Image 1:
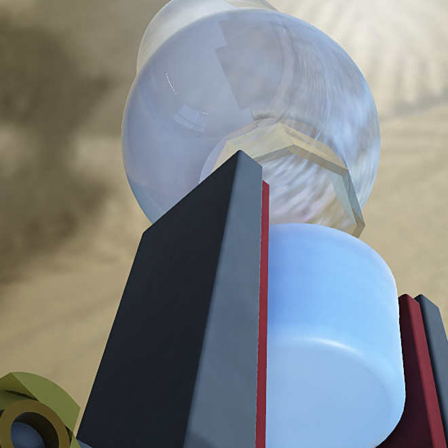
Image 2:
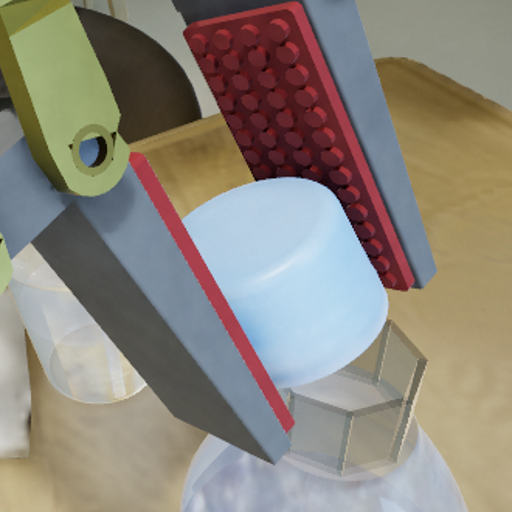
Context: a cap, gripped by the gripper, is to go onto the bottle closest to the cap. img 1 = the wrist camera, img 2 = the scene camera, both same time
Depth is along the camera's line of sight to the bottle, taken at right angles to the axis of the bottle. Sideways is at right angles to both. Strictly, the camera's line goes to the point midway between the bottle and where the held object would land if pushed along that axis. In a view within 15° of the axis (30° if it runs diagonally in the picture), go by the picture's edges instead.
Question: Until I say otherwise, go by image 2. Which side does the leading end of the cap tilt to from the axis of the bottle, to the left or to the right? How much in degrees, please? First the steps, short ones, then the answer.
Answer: Leading end at (288, 326)
20 mm back along its center line: (241, 242)
If it were straight, that would be at (295, 241)
The difference has a component of 54.4 px to the left
At about 6.7 px/mm, that's 54.4 / 6.7 = 8.1 mm
Its back end leans asin(8.1 / 20) = 24° that way, so its leading end points to the right
Final answer: Right, 24 deg
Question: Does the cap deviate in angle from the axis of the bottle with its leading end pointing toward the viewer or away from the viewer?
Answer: Toward
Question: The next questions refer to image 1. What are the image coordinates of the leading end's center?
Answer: (295, 294)
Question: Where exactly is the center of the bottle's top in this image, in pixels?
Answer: (287, 222)
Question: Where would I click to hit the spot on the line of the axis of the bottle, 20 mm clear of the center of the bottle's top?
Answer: (306, 265)
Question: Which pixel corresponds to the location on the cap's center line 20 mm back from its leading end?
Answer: (294, 396)
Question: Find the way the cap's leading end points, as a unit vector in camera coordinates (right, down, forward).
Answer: [0.04, -0.62, 0.78]
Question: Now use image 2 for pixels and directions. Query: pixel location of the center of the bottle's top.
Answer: (341, 357)
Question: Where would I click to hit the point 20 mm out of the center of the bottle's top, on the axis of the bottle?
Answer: (353, 279)
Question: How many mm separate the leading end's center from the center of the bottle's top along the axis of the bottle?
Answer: 9.3 mm
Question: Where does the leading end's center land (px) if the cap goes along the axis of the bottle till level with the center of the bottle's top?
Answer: (286, 359)
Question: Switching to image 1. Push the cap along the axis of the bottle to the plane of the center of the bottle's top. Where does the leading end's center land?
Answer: (287, 273)
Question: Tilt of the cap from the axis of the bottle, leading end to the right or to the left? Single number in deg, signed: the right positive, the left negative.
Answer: 16
